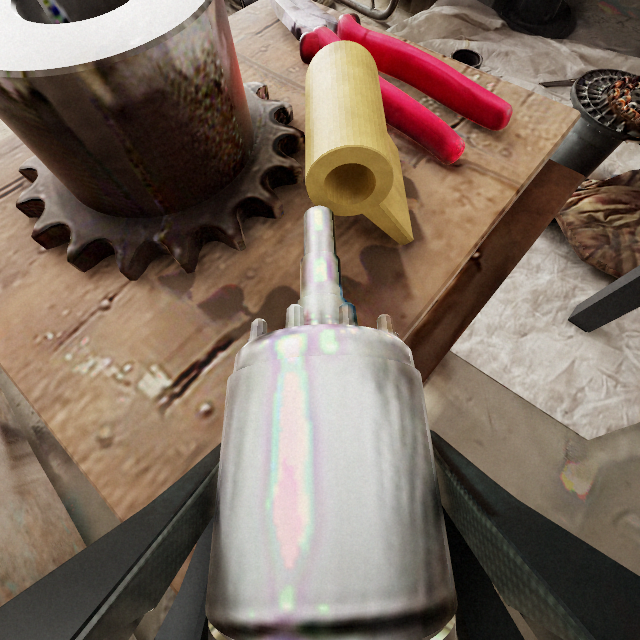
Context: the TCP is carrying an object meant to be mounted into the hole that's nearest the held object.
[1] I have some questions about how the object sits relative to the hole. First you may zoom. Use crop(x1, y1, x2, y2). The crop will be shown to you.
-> crop(160, 130, 430, 400)
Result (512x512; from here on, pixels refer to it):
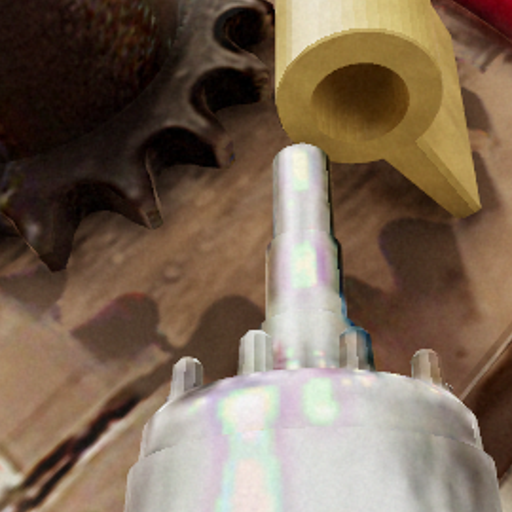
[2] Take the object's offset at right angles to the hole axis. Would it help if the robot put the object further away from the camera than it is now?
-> No
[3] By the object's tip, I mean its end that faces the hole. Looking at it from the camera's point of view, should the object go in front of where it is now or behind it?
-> front
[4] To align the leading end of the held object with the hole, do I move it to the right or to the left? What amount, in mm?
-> Right, 11.8 mm
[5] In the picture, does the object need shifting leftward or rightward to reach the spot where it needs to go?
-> It needs shifting rightward.
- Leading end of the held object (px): (301, 161)
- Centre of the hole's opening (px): (359, 105)
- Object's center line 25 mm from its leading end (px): (304, 270)
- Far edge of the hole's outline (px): (358, 142)
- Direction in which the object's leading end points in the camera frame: [-0.03, -0.91, 0.42]
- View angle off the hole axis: 43°
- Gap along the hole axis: 9.8 mm
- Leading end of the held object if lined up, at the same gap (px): (362, 144)
